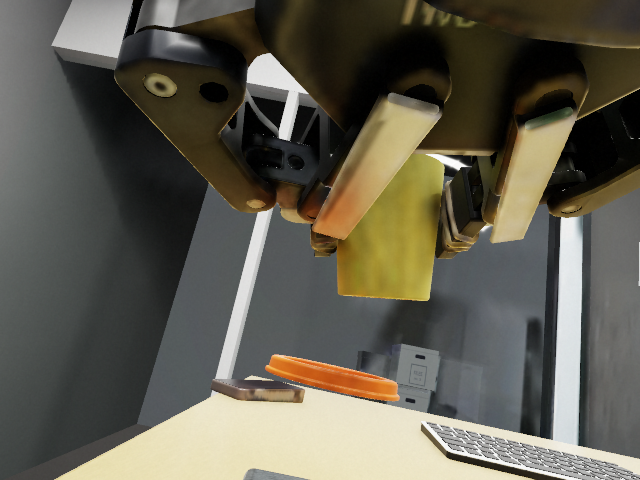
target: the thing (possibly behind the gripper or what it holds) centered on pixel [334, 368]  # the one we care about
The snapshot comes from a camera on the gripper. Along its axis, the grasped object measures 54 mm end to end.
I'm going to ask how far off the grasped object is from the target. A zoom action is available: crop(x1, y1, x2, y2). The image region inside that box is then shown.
crop(240, 190, 530, 480)
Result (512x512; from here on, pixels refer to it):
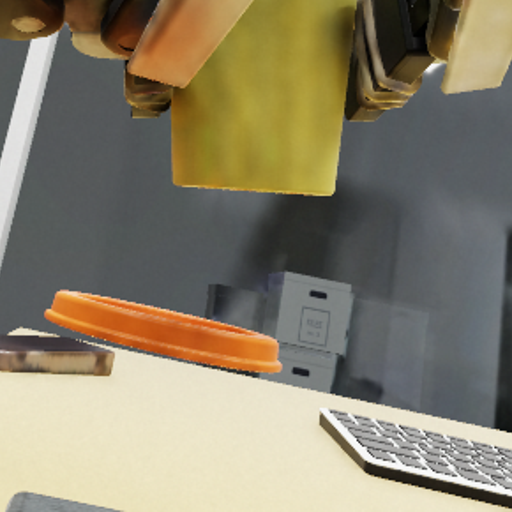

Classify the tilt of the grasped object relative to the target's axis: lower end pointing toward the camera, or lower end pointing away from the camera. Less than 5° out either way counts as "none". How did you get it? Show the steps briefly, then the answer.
If it were straight, the grasped object would be seen about 98° from end-on
It's seen about 91° from end-on
Its upper end leans 98 - 91 = 7° toward the camera, so its lower end points away from the camera
Answer: away

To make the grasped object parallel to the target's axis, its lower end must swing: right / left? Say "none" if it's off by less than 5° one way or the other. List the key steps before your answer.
Lower end at (251, 190)
30 mm back along its center line: (257, 61)
If it were straight, that would be at (272, 67)
The difference has a component of 15.6 px left
At about 4.29 px/mm, that's 15.6 / 4.29 = 3.6 mm
Its upper end leans asin(3.6 / 30) = 7° that way, so its lower end points right
Answer: left

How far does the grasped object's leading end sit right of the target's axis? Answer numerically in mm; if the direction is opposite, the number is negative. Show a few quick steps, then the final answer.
Lower end at (251, 190), target at (166, 315)
Gap along the axis ≈ 30.5 mm
Pushed straight in, it lands at (229, 328)
Its miss has a component of 64.1 px right
Scale that way ≈ 4.62 px/mm
Offset = 64.1 / 4.62 = 13.9 mm
Answer: 13.9

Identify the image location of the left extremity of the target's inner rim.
(79, 296)

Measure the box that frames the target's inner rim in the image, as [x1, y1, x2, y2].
[80, 296, 255, 335]
